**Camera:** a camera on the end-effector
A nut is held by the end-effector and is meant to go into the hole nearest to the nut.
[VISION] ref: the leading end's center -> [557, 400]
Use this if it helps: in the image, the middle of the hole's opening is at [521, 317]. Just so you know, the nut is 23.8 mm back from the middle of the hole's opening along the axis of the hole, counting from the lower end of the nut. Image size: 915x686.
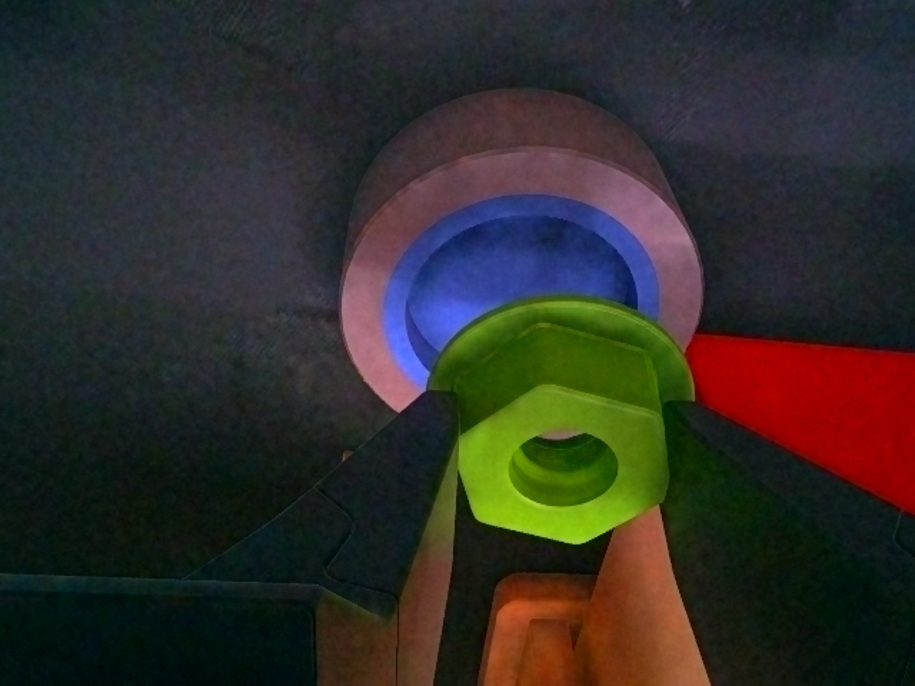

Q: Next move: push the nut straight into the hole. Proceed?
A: Not yet. Tilt the nut's tail end 4° right, pivoting on its leading end. Shift the nut 3.2 mm left and 3.3 mm away from the camera. Then push it straight in.
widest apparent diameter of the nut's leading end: 267 px
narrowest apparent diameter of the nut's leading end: 198 px
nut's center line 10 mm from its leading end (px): [561, 455]
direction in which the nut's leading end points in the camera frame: [0.04, -0.62, 0.79]
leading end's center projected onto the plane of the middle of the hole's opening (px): [539, 296]
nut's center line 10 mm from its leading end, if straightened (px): [567, 455]
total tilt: 4°
